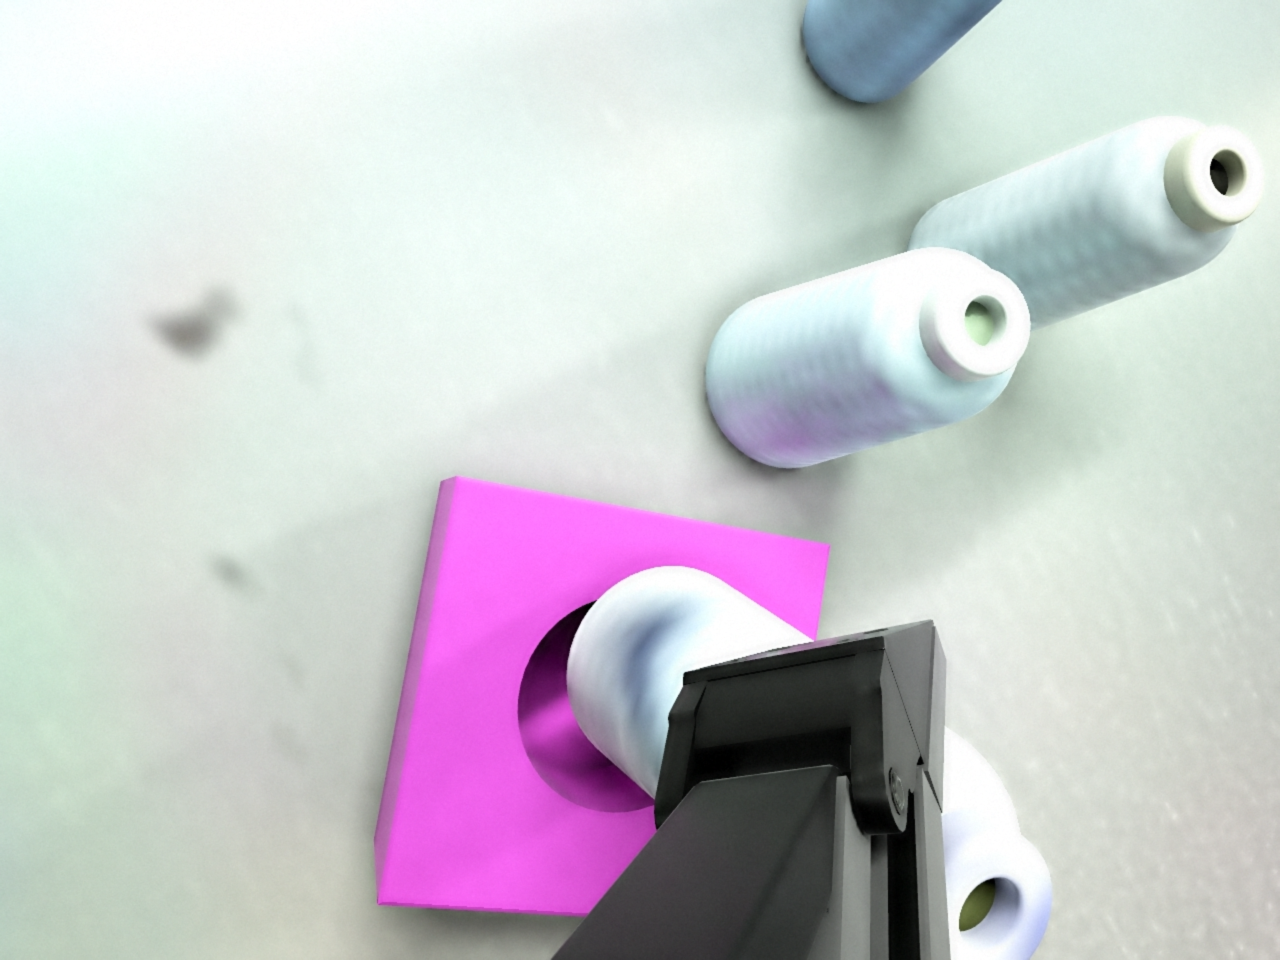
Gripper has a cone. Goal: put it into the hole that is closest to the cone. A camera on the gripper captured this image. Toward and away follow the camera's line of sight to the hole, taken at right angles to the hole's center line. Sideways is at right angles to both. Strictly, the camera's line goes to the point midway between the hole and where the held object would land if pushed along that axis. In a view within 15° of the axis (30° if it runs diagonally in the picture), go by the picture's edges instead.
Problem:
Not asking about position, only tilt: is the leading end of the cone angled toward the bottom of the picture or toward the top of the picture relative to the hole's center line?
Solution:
Up

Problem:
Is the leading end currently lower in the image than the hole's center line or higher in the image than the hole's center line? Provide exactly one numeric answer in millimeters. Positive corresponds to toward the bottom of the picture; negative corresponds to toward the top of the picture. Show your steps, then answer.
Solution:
Leading end at (661, 664), hole at (624, 703)
Gap along the axis ≈ 9.7 mm
Pushed straight in, it lands at (649, 658)
Its miss has a component of 51.5 px toward the top of the picture
Scale that way ≈ 4.08 px/mm
Offset = 51.5 / 4.08 = 12.6 mm
=> -12.6

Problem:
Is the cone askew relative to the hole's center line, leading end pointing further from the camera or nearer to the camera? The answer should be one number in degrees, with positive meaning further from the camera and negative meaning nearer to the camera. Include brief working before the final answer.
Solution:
Leading end at (661, 664)
50 mm back along its center line: (757, 737)
If it were straight, that would be at (743, 706)
The difference has a component of 27.9 px further from the camera
At about 4.83 px/mm, that's 27.9 / 4.83 = 5.8 mm
Its rear end leans asin(5.8 / 50) = 7° that way, so its leading end points nearer to the camera
=> -7

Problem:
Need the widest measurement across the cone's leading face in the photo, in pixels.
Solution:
203

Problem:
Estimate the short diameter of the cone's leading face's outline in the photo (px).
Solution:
179

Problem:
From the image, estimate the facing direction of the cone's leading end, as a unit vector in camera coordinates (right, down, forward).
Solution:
[-0.34, -0.09, 0.94]

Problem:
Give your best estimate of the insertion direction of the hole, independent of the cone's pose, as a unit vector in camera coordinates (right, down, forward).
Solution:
[-0.29, 0.03, 0.96]

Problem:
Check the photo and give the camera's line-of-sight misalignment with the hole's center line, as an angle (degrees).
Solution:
20

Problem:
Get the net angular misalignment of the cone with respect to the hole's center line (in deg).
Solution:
8
